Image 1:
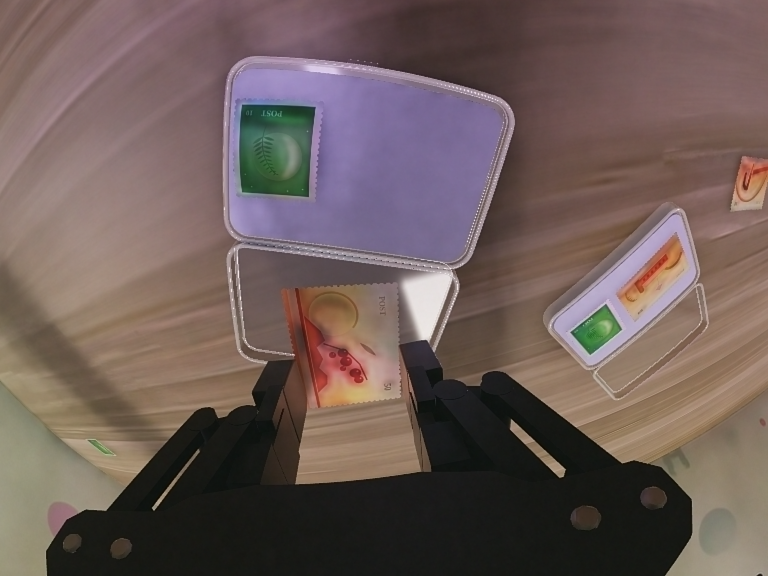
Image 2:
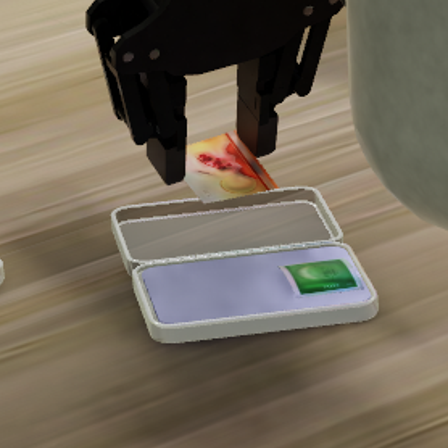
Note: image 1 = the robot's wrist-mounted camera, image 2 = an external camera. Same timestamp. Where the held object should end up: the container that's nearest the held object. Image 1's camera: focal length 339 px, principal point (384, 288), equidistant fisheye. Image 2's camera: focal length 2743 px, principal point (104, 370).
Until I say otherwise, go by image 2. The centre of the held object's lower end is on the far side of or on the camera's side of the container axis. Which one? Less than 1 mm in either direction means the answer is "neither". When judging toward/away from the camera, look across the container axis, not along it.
Far side
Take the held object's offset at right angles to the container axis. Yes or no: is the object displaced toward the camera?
No
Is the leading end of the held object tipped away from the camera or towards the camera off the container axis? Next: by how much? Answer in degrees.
13° away
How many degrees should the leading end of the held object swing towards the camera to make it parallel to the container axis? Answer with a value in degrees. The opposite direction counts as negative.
+13
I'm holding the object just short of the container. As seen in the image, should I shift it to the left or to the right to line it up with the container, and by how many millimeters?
To the right, 5 mm
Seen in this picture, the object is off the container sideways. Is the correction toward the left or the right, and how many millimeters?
Toward the right, 5 mm
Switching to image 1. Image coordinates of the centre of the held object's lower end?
(346, 349)
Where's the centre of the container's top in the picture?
(346, 255)
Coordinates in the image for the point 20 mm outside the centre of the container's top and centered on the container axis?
(342, 292)
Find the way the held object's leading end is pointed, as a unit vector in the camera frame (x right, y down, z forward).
[-0.09, -0.40, 0.91]
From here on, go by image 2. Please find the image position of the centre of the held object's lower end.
(220, 170)
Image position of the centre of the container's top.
(238, 253)
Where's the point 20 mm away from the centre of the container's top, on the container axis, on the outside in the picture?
(236, 203)
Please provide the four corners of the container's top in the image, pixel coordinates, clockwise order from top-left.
(107, 208), (315, 184), (383, 304), (152, 331)
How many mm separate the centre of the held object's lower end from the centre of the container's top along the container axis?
28 mm
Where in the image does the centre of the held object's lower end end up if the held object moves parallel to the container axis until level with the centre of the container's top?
(224, 241)
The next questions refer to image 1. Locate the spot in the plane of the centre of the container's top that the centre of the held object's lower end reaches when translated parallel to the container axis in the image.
(350, 290)
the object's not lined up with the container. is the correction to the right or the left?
to the left
